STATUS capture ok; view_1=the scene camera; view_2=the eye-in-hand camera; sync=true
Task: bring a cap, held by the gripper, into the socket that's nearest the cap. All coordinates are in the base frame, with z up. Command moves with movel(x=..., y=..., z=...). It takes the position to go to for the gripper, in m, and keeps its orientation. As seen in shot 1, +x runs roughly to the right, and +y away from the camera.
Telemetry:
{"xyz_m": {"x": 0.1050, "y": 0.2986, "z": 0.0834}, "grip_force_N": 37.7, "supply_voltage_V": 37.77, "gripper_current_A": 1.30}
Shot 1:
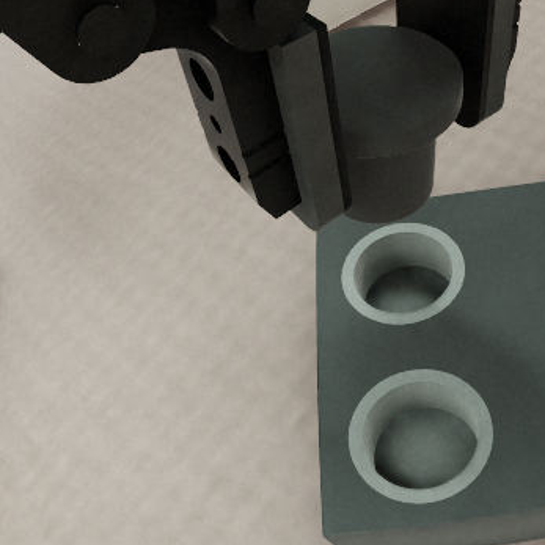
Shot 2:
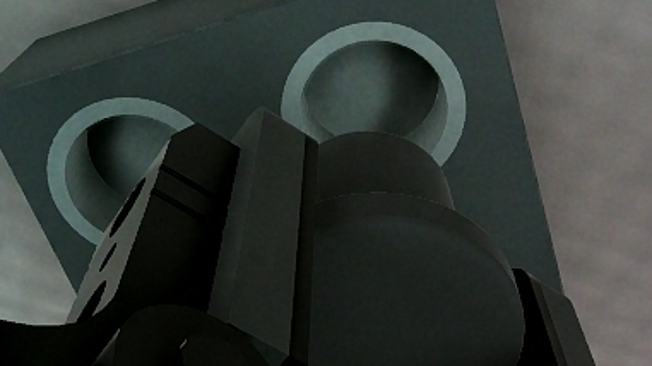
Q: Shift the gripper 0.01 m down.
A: movel(x=0.1050, y=0.2986, z=0.0734)
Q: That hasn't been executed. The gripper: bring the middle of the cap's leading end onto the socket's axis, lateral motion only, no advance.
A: movel(x=0.1058, y=0.3004, z=0.0834)
